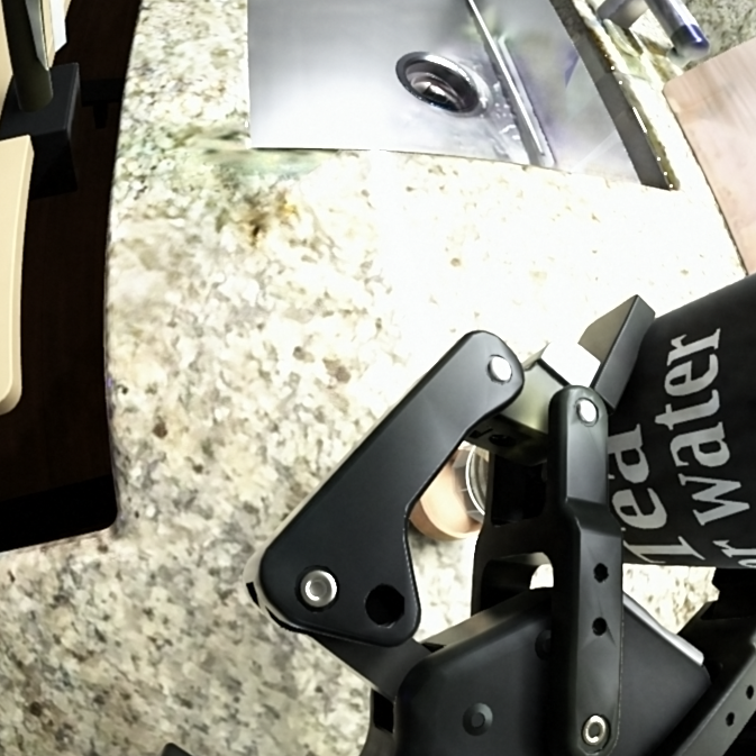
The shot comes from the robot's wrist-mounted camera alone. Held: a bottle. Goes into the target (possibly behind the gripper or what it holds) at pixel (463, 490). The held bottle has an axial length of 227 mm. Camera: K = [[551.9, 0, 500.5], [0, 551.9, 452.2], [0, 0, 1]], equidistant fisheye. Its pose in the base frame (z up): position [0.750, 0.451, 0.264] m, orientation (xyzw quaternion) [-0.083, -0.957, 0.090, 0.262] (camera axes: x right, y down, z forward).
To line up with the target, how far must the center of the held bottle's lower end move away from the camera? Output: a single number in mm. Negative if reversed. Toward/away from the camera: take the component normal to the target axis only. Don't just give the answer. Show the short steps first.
Leading end at x=492, y=479, target at x=463, y=490
Gap along the axis ≈ 29.6 mm
Pushed straight in, it lands at x=464, y=490
Its miss has a component of 1.2 px farther from the camera
Scale that way ≈ 1.82 px/mm
Offset = 1.2 / 1.82 = 0.7 mm
Answer: -0.7
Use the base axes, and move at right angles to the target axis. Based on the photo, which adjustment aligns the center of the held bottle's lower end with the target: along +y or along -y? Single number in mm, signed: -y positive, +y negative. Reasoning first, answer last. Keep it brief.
Move down in the image ≈ 0.2 mm, along [-0.17, 0.99, 0.00]
Move farther from the camera ≈ -0.7 mm, along [-0.99, -0.17, 0.00]
y: 0.2 × 0.99 + -0.7 × -0.17 = 0.3 mm
Answer: -0.3
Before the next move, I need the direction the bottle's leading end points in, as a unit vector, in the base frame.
[-0.04, -0.08, -1.00]
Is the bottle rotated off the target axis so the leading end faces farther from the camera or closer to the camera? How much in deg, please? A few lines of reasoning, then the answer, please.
Leading end at x=492, y=479
50 mm back along its center line: x=555, y=467
If it were straight, that would be at x=557, y=455
The difference has a component of 5.8 px closer to the camera
At about 2.18 px/mm, that's 5.8 / 2.18 = 2.7 mm
Its back end leans asin(2.7 / 50) = 3° that way, so its leading end points farther from the camera
Answer: 3° farther
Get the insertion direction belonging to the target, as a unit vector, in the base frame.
[0.00, 0.00, -1.00]
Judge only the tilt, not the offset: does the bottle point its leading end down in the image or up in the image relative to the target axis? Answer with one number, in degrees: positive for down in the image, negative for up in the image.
-4
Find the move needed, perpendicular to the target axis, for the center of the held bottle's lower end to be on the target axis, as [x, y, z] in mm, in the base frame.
[0.6, 0.3, 0.0]
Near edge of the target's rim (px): x=425, y=504
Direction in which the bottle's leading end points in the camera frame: [-0.47, 0.13, 0.87]
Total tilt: 5°
